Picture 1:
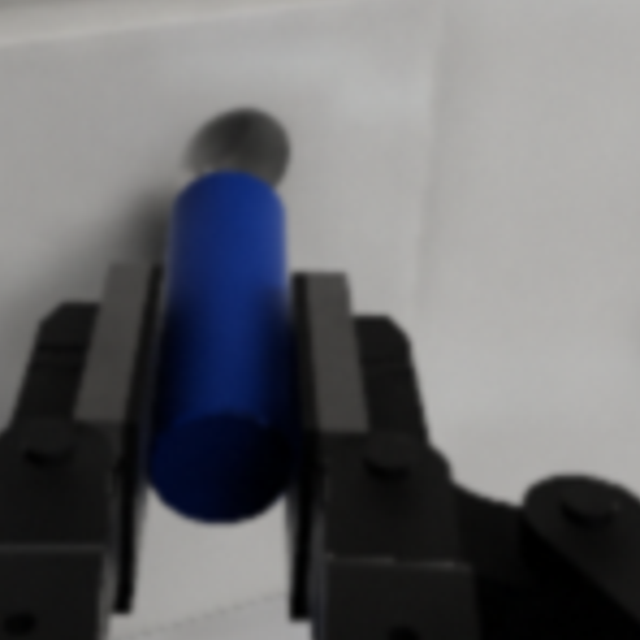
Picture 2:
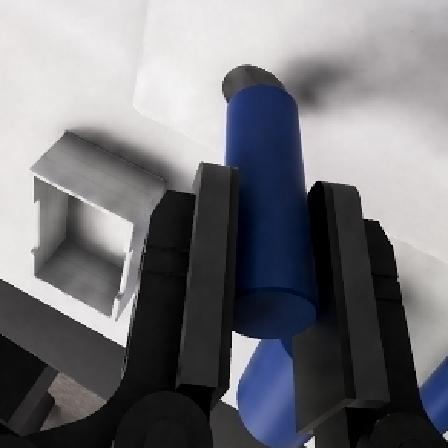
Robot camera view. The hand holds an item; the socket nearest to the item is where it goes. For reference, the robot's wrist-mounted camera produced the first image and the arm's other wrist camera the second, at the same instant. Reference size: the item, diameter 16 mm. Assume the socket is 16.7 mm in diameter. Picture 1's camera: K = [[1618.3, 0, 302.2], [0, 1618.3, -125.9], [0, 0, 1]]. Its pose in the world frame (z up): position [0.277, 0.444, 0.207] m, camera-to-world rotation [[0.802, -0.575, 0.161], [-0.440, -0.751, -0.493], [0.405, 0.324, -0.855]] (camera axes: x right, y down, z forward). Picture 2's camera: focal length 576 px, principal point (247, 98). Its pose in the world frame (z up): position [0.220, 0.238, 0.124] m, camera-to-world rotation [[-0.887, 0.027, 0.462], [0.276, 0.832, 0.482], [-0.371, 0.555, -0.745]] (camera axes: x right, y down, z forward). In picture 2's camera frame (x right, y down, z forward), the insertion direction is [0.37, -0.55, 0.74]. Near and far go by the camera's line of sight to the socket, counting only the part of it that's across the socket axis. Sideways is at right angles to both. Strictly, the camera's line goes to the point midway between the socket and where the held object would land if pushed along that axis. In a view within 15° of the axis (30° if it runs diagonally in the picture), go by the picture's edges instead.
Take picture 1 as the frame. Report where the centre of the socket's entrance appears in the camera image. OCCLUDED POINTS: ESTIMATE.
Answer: (234, 163)
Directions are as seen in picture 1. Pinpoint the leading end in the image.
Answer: (228, 219)
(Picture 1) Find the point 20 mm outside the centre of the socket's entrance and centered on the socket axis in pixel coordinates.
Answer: (290, 236)
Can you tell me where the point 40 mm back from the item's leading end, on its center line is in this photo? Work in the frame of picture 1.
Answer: (222, 414)
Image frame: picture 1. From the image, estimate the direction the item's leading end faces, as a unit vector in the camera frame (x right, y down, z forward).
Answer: [-0.03, -0.36, 0.93]
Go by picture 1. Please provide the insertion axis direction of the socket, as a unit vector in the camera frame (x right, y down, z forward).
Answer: [-0.40, -0.32, 0.86]
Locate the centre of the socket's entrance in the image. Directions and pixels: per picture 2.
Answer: (254, 95)
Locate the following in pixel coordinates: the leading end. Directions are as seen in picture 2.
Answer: (261, 111)
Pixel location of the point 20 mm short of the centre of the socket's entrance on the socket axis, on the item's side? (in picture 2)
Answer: (221, 147)
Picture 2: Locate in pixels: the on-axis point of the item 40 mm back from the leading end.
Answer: (267, 267)
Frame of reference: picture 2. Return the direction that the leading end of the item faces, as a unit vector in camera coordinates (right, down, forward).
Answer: [0.00, -0.65, 0.76]
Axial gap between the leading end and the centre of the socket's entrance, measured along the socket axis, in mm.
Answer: 8.0 mm
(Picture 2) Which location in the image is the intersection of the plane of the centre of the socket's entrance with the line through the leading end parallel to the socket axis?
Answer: (273, 91)
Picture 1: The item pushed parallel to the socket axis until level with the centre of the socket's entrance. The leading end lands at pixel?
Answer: (207, 191)
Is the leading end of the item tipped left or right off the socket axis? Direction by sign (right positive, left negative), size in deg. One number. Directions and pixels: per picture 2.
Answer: -22
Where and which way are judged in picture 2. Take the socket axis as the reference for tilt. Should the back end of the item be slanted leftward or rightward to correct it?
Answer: It should be slanted leftward.
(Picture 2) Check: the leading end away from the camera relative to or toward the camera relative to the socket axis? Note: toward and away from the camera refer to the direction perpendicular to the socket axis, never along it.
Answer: Toward
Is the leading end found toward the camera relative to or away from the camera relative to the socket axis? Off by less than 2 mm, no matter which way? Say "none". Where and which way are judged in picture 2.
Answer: Toward
